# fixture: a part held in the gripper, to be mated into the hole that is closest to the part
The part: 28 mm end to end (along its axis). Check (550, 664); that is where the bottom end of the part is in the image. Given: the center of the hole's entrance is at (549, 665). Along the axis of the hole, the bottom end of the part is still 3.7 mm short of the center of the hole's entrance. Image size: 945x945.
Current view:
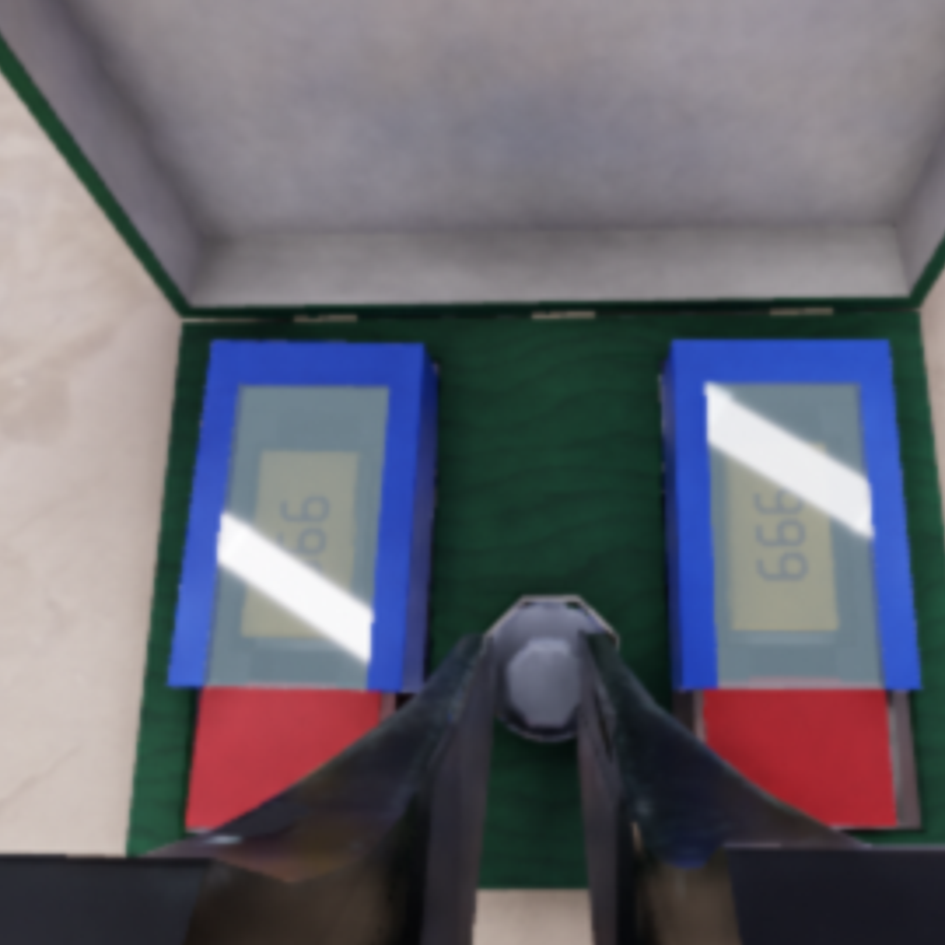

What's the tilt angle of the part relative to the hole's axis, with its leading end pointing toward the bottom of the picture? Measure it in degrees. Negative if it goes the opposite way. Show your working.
Leading end at (550, 664)
20 mm back along its center line: (547, 679)
If it were straight, that would be at (547, 659)
The difference has a component of 19.9 px toward the bottom of the picture
At about 5.61 px/mm, that's 19.9 / 5.61 = 3.5 mm
Its upper end leans asin(3.5 / 20) = 10° that way, so its leading end points toward the top of the picture
Answer: -10
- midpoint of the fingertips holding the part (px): (546, 622)
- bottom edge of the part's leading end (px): (550, 728)
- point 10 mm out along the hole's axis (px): (548, 662)
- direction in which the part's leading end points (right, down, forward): [0.01, 0.05, 1.00]
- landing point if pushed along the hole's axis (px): (551, 665)
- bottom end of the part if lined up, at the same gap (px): (549, 664)
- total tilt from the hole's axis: 10°
